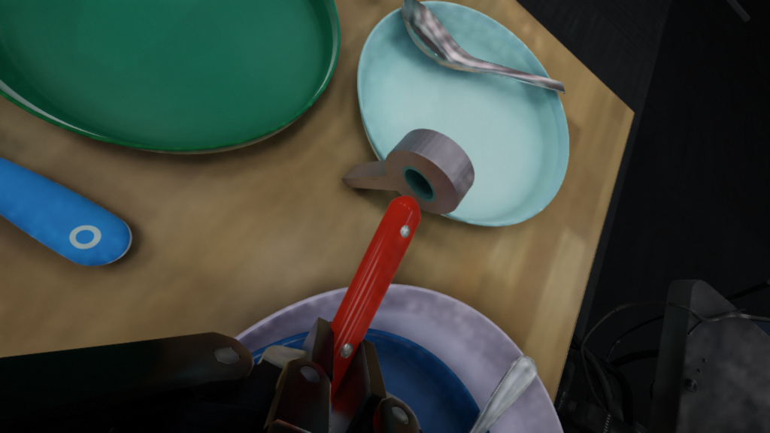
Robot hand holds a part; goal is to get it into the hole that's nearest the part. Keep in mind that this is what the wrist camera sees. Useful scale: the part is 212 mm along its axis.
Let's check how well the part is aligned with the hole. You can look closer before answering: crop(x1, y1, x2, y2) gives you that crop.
crop(290, 130, 540, 380)
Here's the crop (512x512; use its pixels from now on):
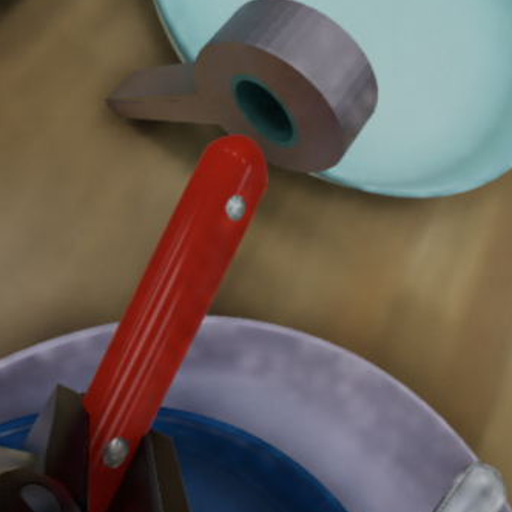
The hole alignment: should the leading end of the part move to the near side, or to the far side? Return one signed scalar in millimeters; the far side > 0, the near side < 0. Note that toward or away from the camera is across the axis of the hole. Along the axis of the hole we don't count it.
1
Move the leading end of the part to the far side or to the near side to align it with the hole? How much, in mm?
far side, 1 mm
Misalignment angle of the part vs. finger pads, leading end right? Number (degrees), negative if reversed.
0.4
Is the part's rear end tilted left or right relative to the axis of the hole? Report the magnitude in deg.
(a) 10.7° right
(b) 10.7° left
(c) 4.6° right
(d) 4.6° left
a
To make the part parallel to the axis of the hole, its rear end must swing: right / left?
left
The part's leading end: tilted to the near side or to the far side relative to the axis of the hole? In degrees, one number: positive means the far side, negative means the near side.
-5.8
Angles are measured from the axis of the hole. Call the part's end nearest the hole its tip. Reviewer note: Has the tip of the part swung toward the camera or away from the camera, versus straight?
The tip has swung 5.8° toward the camera.
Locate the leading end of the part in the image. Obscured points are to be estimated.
(250, 139)
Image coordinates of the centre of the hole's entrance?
(264, 112)
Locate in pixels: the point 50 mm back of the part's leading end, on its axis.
(143, 351)
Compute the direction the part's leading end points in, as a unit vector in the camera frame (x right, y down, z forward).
[0.45, -0.85, 0.28]
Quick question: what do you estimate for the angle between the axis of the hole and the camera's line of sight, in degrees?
58.5°
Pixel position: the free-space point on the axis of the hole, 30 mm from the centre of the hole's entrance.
(185, 210)
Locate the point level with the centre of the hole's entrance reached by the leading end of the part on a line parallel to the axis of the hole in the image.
(270, 115)
